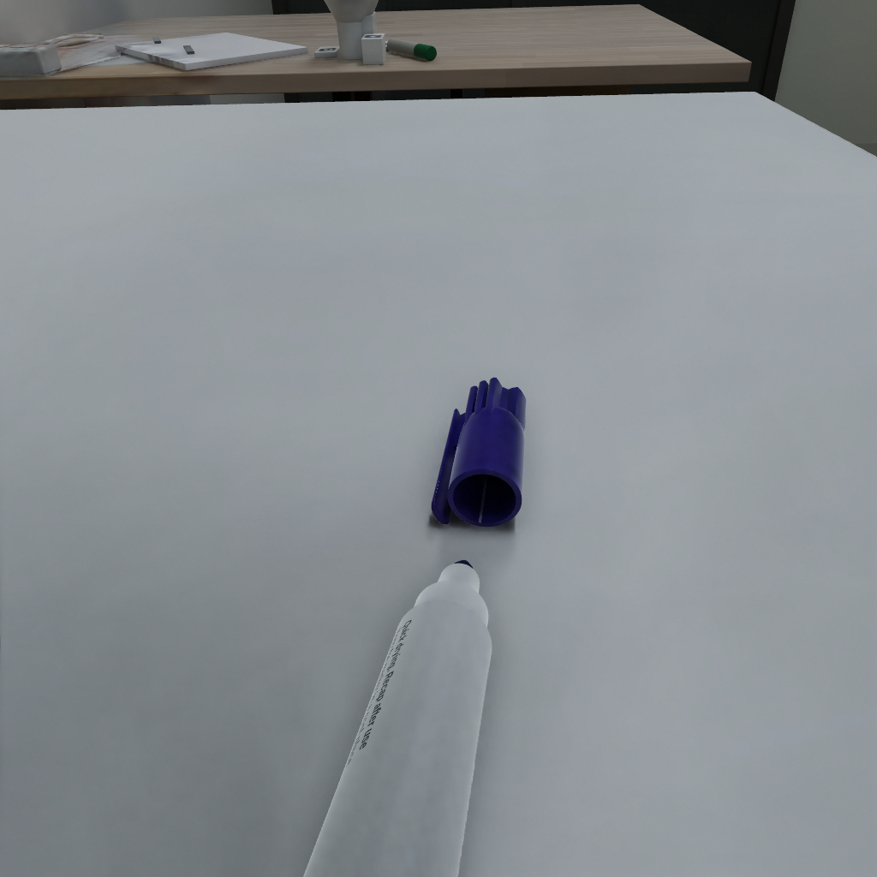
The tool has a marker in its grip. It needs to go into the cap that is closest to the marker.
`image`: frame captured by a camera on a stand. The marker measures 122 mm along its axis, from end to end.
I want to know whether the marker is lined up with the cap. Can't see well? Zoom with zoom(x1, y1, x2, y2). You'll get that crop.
zoom(330, 360, 670, 700)
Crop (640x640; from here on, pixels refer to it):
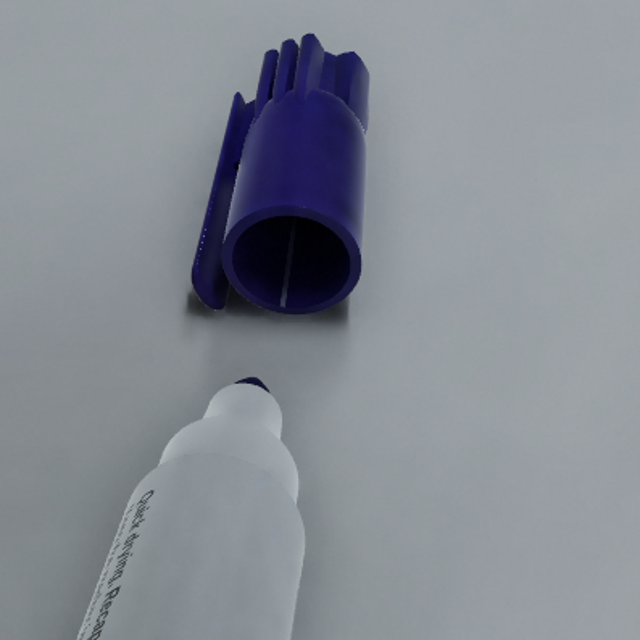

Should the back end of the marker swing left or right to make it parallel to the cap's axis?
right

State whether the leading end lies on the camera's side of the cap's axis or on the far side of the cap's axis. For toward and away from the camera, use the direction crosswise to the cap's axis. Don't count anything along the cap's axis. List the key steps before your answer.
Leading end at (253, 383), cap at (291, 262)
Gap along the axis ≈ 18.7 mm
Pushed straight in, it lands at (270, 265)
Its miss has a component of 5.9 px away from the camera
Scale that way ≈ 6.93 px/mm
Offset = 5.9 / 6.93 = 0.9 mm
=> far side

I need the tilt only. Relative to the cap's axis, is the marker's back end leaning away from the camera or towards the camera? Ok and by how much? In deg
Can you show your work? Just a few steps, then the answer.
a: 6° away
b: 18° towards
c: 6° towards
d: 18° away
If it were straight, the marker would be seen about 44° from end-on
It's seen about 26° from end-on
Its back end leans 44 - 26 = 18° towards the camera, so its leading end points away from the camera
=> b

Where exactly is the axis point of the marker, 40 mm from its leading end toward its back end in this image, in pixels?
(192, 618)

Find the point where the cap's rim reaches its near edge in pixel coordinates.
(297, 216)

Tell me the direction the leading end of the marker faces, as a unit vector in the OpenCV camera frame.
[0.15, -0.28, 0.95]

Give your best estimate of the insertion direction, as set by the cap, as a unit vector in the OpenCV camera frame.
[0.13, -0.57, 0.81]
